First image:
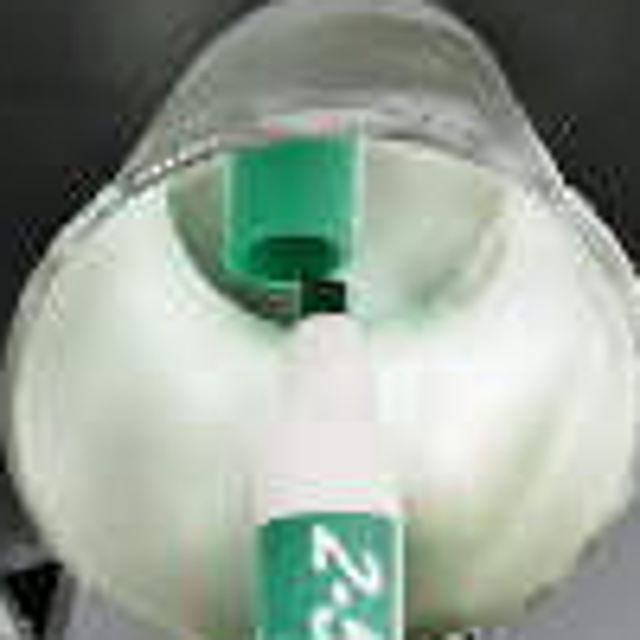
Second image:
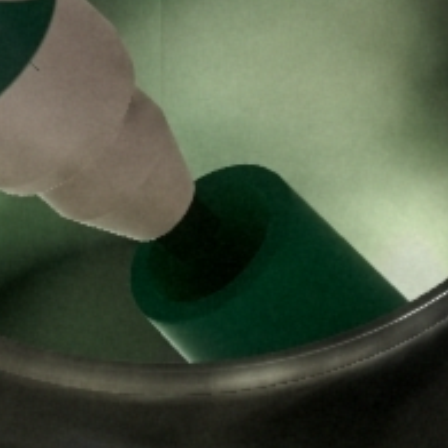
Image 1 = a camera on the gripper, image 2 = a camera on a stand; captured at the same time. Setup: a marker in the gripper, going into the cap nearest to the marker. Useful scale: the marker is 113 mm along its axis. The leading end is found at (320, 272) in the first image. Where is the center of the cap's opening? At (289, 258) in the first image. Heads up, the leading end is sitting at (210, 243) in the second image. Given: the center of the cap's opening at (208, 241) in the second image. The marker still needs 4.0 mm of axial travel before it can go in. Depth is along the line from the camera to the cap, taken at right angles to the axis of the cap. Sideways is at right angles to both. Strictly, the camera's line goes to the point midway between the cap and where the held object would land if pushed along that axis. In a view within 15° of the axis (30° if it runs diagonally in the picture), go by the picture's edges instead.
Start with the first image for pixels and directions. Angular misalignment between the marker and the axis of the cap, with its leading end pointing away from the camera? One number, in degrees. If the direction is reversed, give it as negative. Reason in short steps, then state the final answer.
If it were straight, the marker would be seen about 64° from end-on
It's seen about 68° from end-on
Its back end leans 68 - 64 = 4° farther from the camera, so its leading end points closer to the camera
So: -4
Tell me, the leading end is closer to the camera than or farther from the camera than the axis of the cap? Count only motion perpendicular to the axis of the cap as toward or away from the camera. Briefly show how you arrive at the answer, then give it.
The first image: leading end at (320, 272), cap at (289, 258)
The second image: leading end at (210, 243), cap at (208, 241)
Let g be the gap along the axis, d the offset away from the first image's camera, and s the offset to the right in the first image
s ≈ 3.8 mm
In the first image it looks 1.7 mm out along the axis: 0.89 g + 0.45 d - 0.01 s = 1.7
In the second image it looks 0.0 mm across the axis (right is positive): -0.69 d - 0.72 s = 0.0
Solving: g = 4.0 mm, d = -4.0 mm
So: closer
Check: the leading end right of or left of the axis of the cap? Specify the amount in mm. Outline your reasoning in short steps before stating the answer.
Leading end at (320, 272), cap at (289, 258)
Gap along the axis ≈ 4.0 mm
Pushed straight in, it lands at (321, 240)
Its miss has a component of 31.4 px right
Scale that way ≈ 8.34 px/mm
Offset = 31.4 / 8.34 = 3.8 mm
So: 3.8 mm right
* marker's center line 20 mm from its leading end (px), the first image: (321, 438)
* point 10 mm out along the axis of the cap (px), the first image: (288, 336)
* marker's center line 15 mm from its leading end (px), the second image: (97, 143)
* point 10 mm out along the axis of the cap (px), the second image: (141, 173)
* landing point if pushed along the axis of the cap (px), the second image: (236, 269)
